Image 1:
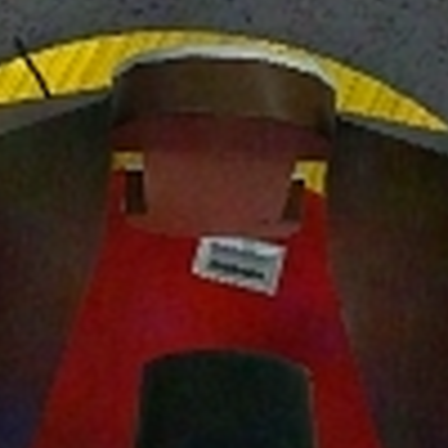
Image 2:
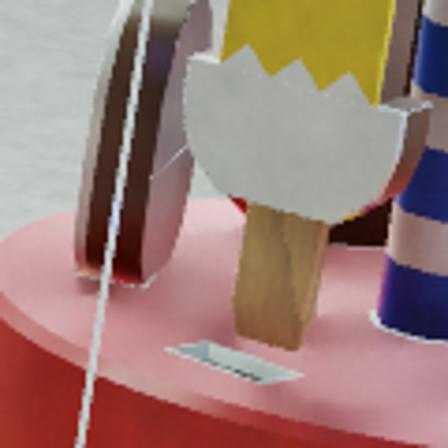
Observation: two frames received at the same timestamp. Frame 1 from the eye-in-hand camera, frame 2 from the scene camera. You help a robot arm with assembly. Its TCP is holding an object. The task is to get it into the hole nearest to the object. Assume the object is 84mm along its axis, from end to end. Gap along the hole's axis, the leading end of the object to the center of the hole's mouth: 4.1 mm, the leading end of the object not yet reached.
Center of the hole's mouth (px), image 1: [238, 260]
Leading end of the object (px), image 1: [210, 233]
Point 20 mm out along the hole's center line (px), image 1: [245, 237]
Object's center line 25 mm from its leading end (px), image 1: [213, 199]
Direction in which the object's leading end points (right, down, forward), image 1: [-0.03, 0.29, 0.96]
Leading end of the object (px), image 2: [267, 343]
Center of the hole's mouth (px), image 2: [234, 362]
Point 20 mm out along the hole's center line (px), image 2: [262, 188]
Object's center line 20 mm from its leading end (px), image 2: [296, 168]
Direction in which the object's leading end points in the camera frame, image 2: [-0.15, 0.96, 0.23]
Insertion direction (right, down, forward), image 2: [-0.14, 0.96, 0.22]
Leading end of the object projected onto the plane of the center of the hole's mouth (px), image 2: [261, 379]
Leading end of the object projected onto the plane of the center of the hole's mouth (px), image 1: [209, 238]
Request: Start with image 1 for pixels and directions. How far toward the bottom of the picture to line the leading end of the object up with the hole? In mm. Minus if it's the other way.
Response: 3.7
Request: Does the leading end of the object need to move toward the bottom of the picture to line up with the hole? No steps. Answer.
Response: Yes
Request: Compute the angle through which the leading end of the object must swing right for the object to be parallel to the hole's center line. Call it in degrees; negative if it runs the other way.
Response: -1
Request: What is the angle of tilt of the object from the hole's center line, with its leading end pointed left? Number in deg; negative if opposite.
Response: -1
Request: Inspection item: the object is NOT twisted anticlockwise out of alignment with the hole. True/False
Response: False
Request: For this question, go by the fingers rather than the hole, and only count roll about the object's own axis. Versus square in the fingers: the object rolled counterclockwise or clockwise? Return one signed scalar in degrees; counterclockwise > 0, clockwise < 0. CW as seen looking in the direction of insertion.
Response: 0
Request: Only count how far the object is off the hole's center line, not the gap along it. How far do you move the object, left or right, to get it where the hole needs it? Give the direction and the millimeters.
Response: 4.9 mm right
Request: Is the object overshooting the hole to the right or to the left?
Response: left
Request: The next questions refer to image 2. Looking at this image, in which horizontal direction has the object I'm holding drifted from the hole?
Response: To the right.
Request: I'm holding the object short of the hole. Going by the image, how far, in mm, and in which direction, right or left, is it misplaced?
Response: 3.2 mm, right
